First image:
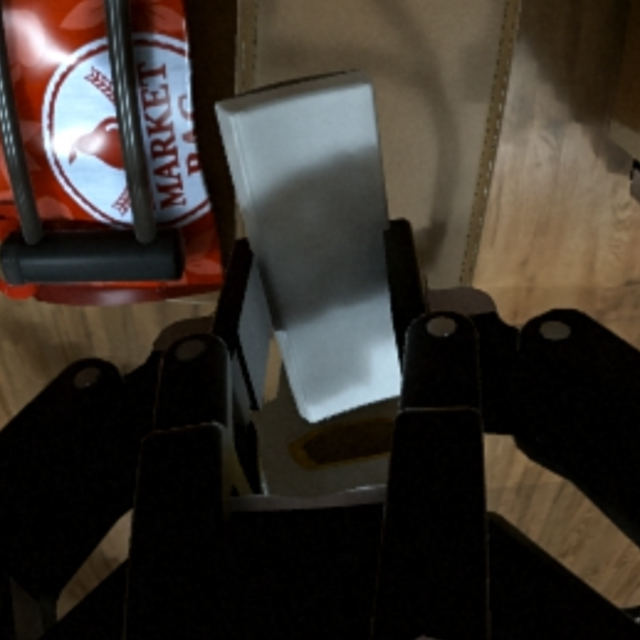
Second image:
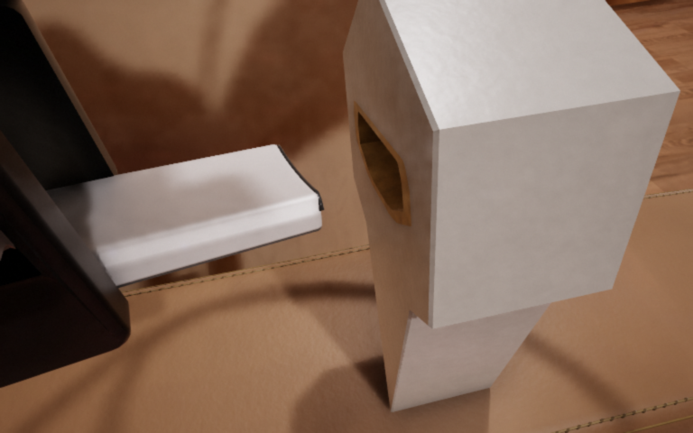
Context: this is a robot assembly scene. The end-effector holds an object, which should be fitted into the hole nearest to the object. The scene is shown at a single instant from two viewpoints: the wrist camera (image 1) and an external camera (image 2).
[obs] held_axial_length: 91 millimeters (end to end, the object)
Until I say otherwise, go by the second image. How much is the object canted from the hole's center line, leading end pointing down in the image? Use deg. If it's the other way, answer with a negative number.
-4
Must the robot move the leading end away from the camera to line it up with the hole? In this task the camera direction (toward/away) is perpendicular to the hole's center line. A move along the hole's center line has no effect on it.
yes
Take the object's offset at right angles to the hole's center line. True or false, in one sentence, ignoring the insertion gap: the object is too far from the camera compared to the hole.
False, it is not too far from the camera.
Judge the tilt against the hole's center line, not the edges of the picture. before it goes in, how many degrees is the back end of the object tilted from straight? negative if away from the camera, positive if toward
+12°
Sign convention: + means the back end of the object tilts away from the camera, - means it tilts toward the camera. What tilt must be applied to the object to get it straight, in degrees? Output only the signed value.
+12
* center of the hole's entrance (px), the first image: (361, 439)
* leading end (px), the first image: (354, 401)
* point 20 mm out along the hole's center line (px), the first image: (366, 391)
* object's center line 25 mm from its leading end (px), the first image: (341, 337)
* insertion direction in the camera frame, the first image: [-0.09, 0.90, 0.43]
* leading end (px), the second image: (300, 183)
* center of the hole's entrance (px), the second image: (377, 163)
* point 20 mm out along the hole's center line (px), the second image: (285, 178)
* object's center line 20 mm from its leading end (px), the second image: (200, 207)
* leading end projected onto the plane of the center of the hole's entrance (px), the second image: (381, 169)
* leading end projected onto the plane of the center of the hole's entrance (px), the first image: (351, 441)
